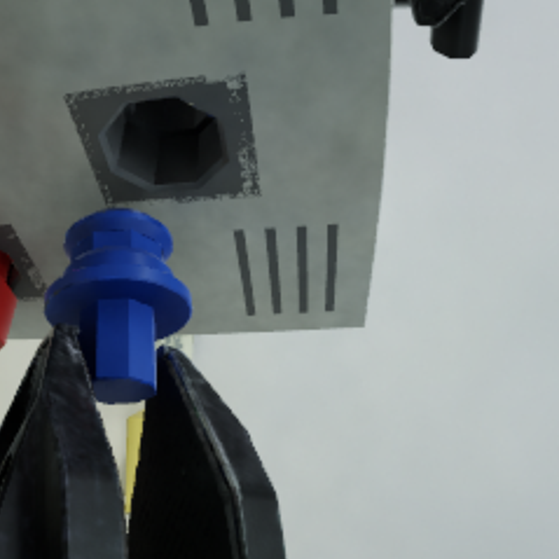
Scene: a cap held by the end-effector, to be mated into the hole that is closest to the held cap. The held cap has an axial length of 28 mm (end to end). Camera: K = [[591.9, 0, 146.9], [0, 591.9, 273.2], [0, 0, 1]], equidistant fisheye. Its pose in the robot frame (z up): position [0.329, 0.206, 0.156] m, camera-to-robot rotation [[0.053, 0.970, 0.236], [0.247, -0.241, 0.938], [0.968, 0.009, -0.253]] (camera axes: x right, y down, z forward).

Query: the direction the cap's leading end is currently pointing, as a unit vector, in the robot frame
[-0.71, 0.69, -0.16]
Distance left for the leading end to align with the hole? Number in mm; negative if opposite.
-5.5
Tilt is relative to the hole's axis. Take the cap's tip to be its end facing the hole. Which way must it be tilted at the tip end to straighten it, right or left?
right
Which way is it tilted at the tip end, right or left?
left
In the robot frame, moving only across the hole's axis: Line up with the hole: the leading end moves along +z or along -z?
+z
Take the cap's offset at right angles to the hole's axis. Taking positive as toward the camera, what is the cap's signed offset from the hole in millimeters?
-11.1 mm
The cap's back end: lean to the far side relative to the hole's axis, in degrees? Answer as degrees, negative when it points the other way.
+4
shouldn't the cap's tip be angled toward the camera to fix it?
no
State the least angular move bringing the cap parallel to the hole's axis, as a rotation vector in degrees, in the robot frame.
[5, 3, -6]
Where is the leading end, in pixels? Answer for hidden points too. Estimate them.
x=118, y=233
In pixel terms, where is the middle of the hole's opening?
x=164, y=146
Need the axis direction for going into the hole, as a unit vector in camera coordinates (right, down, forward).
[0.10, -0.80, 0.59]
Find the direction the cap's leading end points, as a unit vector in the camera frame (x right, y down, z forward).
[-0.02, -0.85, 0.52]
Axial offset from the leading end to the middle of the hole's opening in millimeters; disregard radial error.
11.0 mm
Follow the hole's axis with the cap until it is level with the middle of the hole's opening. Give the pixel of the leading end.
x=126, y=187
